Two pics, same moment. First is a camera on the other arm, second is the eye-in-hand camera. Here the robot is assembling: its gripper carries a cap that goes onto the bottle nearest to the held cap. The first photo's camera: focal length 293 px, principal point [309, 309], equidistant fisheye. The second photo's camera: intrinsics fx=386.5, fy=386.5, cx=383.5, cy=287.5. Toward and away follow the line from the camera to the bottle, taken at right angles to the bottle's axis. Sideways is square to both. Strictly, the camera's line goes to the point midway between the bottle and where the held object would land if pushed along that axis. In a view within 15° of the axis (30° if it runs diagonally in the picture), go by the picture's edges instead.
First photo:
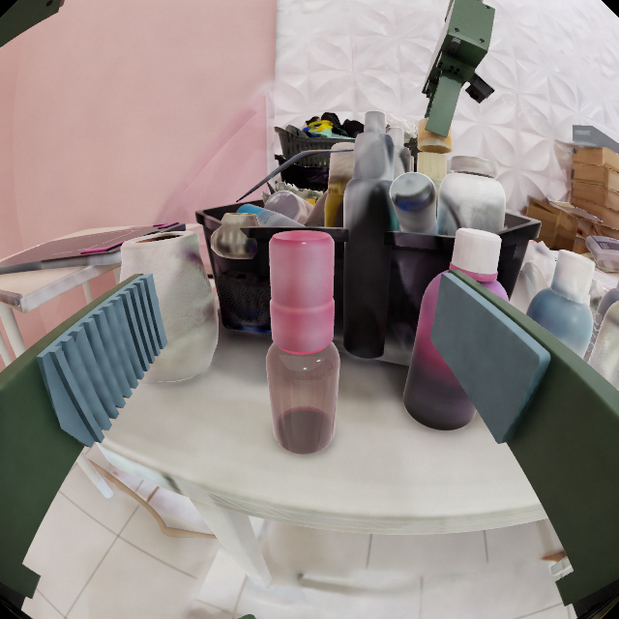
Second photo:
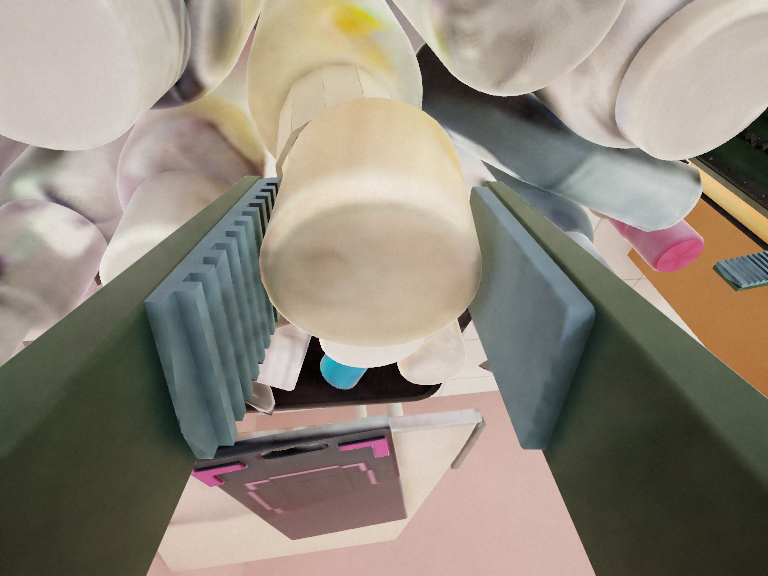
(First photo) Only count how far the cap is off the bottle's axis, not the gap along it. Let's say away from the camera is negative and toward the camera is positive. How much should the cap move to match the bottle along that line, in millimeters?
-5.3 mm
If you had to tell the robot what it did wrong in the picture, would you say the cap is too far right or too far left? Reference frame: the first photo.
I'd say it's too far right.
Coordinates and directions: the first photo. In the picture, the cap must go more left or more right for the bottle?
More left
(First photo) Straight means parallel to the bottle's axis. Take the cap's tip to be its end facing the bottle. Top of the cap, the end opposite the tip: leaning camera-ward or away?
Away
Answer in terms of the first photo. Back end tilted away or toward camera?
away
